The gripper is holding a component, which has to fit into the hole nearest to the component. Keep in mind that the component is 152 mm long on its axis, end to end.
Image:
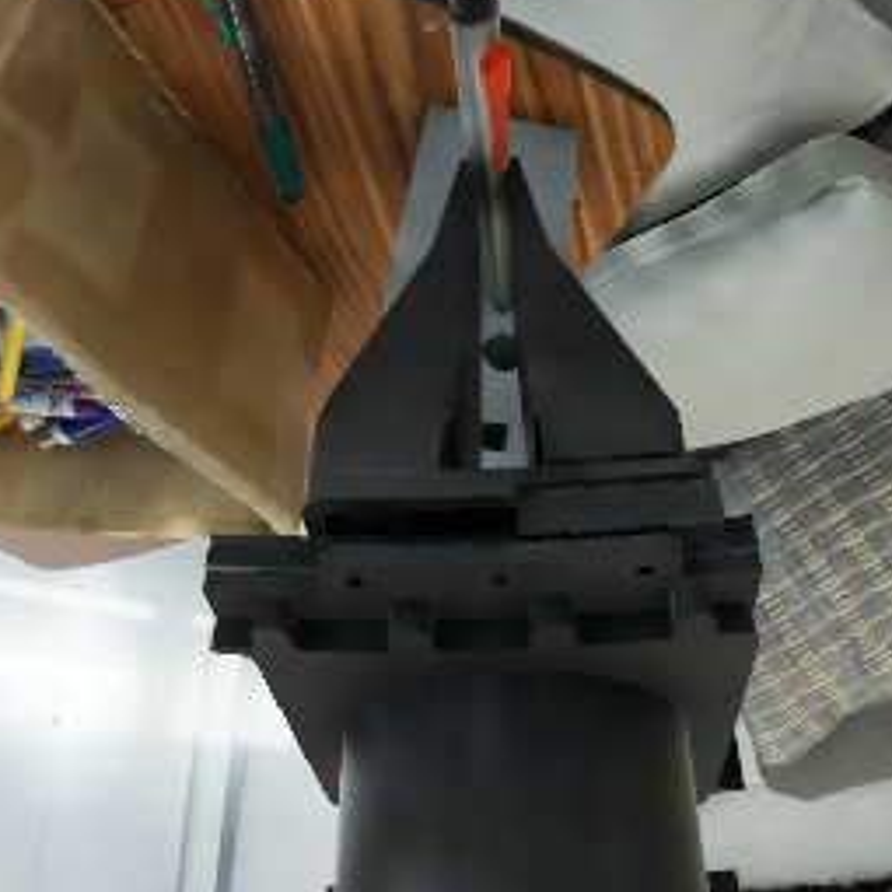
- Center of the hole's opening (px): [504, 352]
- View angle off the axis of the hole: 30°
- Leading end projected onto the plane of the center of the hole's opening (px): [500, 325]
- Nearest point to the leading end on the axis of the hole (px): [507, 340]
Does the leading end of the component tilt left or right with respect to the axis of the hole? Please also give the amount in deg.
Right, 7°
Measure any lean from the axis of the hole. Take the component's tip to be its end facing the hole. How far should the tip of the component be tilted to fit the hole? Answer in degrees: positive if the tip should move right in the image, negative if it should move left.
-7°
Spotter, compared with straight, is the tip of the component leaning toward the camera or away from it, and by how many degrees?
Away from the camera, 13°
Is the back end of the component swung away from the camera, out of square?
No
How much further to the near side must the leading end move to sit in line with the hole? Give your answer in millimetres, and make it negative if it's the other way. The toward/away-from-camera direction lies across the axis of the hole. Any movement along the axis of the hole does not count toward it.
8
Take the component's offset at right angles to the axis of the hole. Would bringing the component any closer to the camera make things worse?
No
